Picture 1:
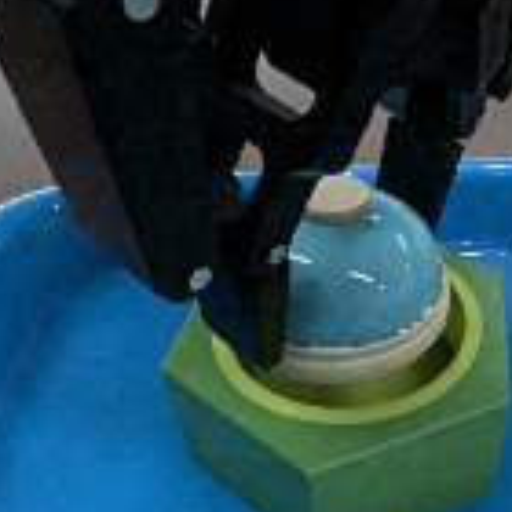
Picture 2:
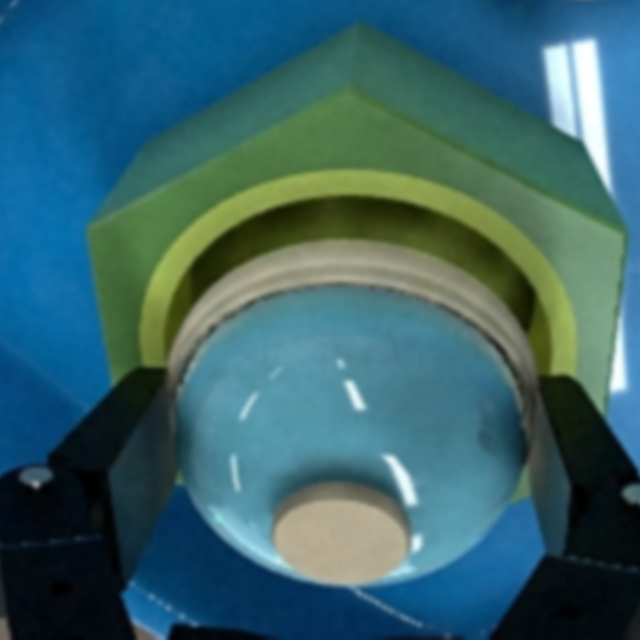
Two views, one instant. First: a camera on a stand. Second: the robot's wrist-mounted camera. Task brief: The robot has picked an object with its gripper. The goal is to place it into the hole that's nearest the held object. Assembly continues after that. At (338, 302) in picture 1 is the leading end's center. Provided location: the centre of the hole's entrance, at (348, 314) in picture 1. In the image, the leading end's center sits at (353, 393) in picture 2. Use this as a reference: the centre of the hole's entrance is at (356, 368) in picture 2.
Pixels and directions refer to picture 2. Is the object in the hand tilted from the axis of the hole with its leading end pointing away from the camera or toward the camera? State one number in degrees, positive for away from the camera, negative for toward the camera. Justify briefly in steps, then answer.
If it were straight, the object would be seen about 38° from end-on
It's seen about 38° from end-on
Its rear end leans 38 - 38 = 0°
Final answer: 0

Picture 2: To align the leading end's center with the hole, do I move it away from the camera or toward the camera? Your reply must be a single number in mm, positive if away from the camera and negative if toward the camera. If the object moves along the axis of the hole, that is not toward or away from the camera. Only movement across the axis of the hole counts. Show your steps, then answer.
Picture 2: leading end at (353, 393), hole at (356, 368)
Picture 1: leading end at (338, 302), hole at (348, 314)
Let g be the gap along the axis, d the offset away from picture 2's camera, and s the offset to the right in picture 2
s ≈ -0.2 mm
In picture 2 it looks 4.8 mm out along the axis: 0.59 g + 0.8 d = 4.8
In picture 1 it looks -3.0 mm across the axis (right is positive): -0.69 d - 0.72 s = -3.0
Solving: g = 2.0 mm, d = 4.6 mm
Final answer: -4.6
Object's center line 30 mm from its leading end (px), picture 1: (334, 220)
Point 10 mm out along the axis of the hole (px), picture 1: (347, 288)
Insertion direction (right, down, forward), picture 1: [-0.01, 0.79, 0.61]
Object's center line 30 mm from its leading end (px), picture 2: (343, 505)
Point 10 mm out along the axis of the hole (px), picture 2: (353, 401)
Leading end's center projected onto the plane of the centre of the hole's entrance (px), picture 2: (354, 387)
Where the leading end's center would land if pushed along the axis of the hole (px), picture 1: (338, 307)
